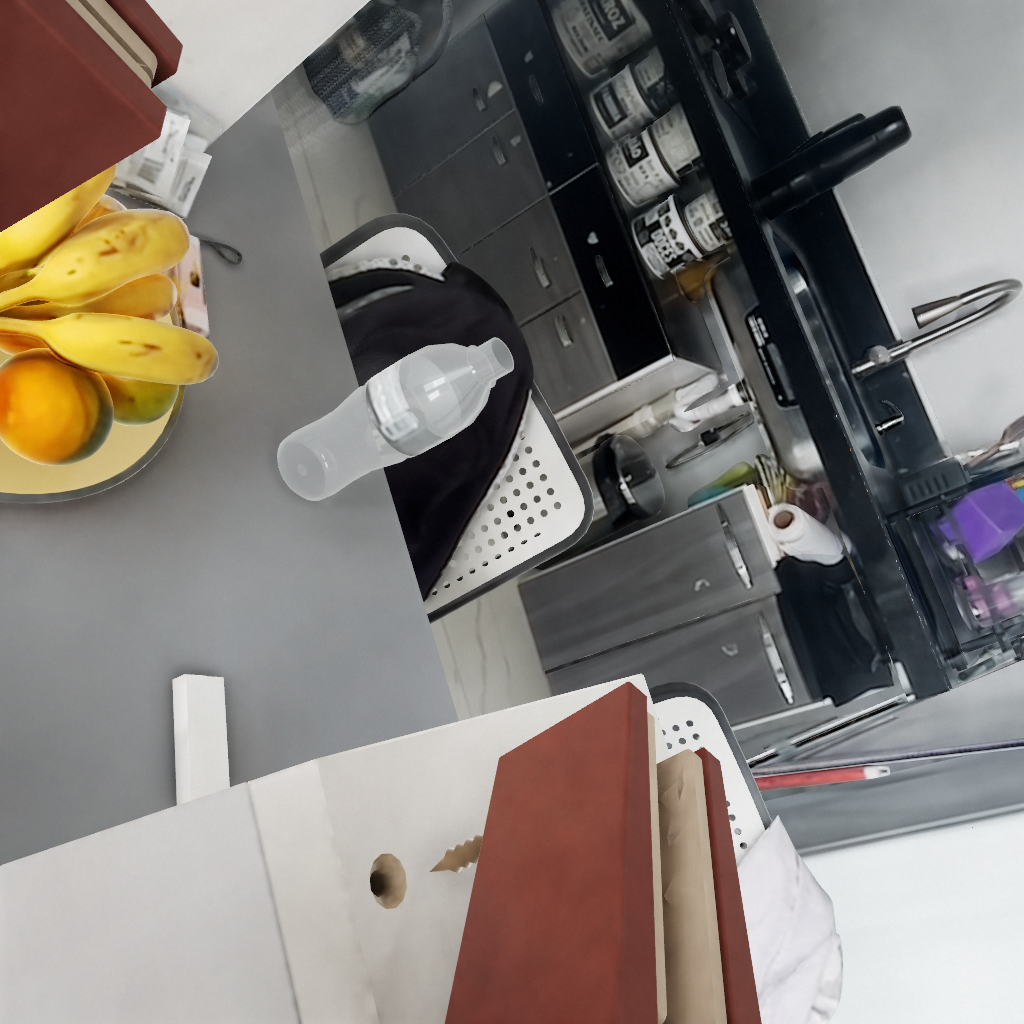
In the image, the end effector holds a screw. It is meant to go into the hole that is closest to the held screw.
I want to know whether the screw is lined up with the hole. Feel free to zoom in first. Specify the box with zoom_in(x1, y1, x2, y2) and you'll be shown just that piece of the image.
zoom_in(310, 800, 490, 980)
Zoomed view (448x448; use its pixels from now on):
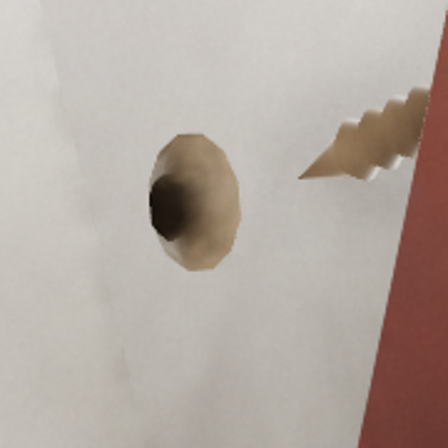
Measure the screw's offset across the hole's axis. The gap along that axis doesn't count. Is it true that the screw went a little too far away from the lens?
Yes
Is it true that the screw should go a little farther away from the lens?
No
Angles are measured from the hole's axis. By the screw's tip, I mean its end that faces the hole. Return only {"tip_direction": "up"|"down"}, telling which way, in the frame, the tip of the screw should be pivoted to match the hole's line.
{"tip_direction": "up"}
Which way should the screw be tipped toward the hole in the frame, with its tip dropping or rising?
rising
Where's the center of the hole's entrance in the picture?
(195, 201)
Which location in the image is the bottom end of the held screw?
(297, 178)
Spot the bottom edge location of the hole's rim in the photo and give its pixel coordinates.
(204, 260)
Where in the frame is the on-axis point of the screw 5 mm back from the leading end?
(360, 148)
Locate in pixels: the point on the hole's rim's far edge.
(233, 192)
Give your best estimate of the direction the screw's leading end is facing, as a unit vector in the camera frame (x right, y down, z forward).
[-0.76, 0.51, 0.40]
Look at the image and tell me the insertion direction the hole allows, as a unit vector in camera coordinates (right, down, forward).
[-0.79, 0.37, 0.49]
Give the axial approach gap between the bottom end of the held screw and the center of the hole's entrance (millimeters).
6
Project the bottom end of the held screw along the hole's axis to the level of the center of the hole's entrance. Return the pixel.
(225, 195)
